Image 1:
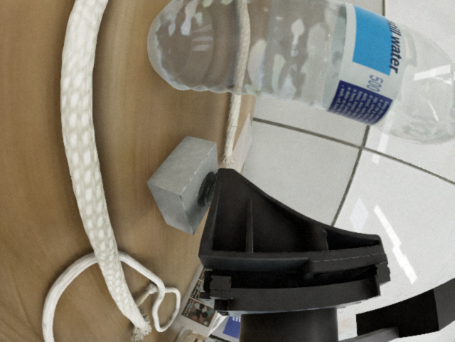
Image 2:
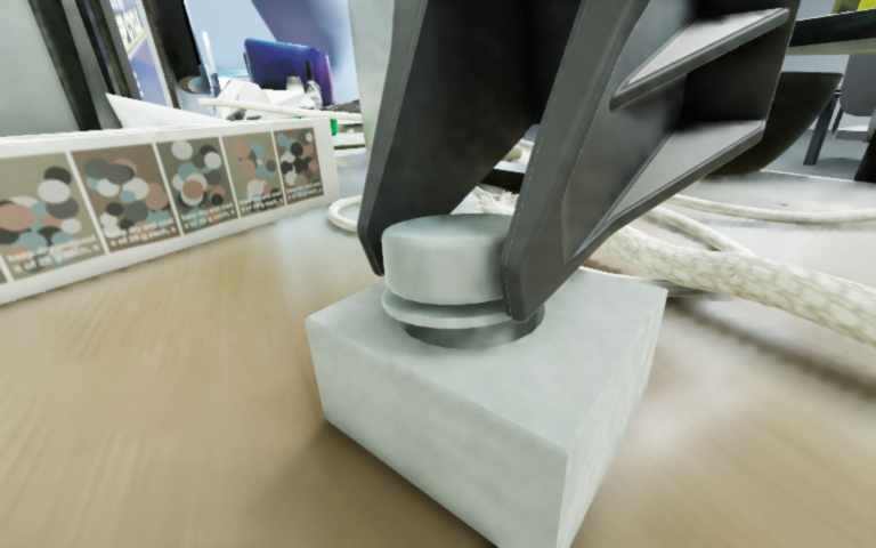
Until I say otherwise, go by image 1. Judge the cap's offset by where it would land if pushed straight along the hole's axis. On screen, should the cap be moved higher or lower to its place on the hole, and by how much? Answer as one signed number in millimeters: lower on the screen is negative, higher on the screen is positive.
-4.5 mm
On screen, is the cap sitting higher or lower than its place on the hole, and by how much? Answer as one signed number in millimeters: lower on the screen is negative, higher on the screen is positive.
+4.5 mm
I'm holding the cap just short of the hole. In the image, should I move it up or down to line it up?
down
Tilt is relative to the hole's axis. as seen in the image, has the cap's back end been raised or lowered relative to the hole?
it's been lowered.
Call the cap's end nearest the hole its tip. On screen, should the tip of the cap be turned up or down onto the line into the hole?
down
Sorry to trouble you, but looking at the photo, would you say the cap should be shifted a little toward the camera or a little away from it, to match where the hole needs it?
toward
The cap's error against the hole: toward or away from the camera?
Away
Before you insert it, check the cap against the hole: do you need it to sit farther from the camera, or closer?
Closer
